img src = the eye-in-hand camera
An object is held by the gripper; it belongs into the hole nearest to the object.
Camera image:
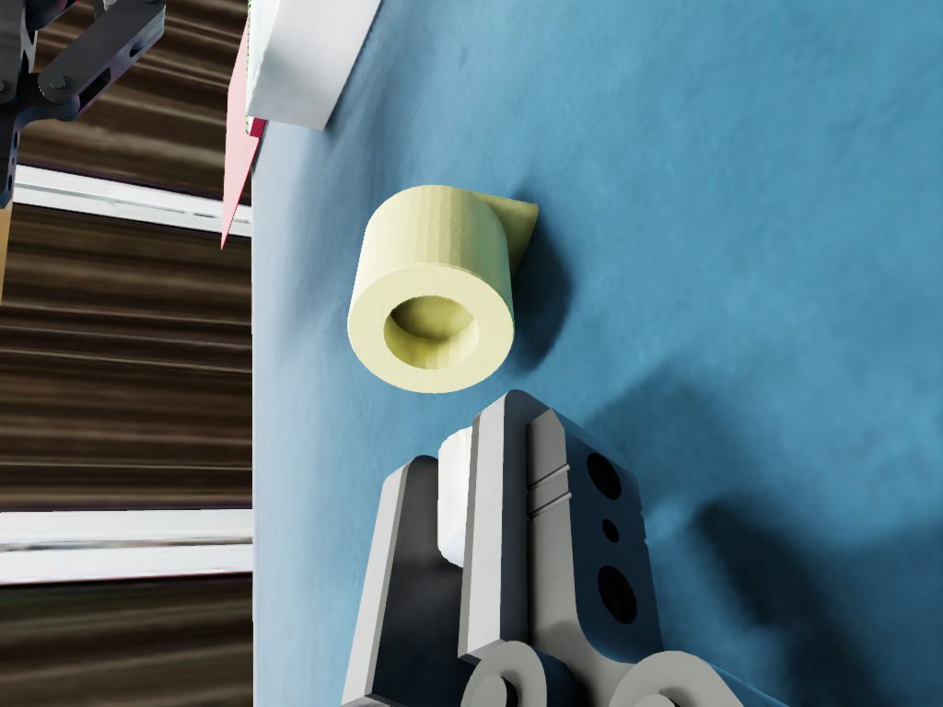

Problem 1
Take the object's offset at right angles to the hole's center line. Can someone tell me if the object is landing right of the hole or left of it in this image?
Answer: It's landing right of it.

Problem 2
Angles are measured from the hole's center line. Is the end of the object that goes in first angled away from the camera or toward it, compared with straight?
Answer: toward

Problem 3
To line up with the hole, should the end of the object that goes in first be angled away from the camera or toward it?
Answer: away

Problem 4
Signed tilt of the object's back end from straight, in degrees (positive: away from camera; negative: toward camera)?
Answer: +6.3°

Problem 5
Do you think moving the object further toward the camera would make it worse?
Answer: Yes
